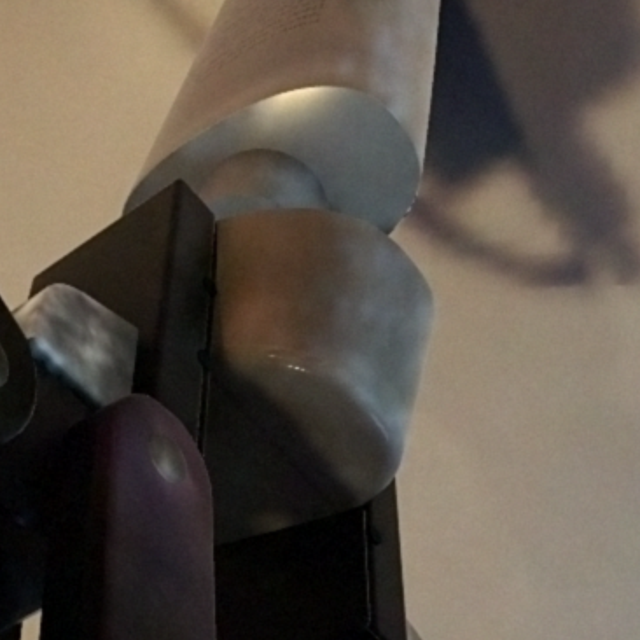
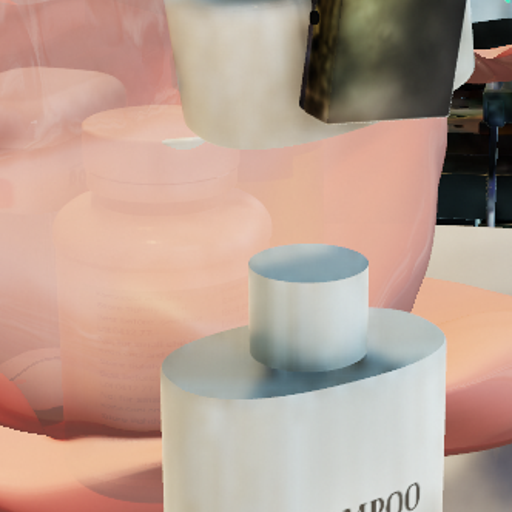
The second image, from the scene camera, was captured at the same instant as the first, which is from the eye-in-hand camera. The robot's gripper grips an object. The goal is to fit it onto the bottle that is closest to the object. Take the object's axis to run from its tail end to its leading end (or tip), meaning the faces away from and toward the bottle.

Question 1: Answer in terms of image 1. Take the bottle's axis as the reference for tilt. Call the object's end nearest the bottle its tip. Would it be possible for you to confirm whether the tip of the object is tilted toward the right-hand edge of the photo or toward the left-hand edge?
It is tilted toward the right-hand edge.
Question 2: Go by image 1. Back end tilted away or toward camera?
away
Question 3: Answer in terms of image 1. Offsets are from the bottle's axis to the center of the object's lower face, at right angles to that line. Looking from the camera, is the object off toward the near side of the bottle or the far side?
Near side
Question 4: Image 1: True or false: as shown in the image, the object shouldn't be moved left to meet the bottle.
False
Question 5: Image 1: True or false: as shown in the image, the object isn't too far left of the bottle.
True
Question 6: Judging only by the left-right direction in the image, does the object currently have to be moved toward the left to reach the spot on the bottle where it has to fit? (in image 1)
Yes
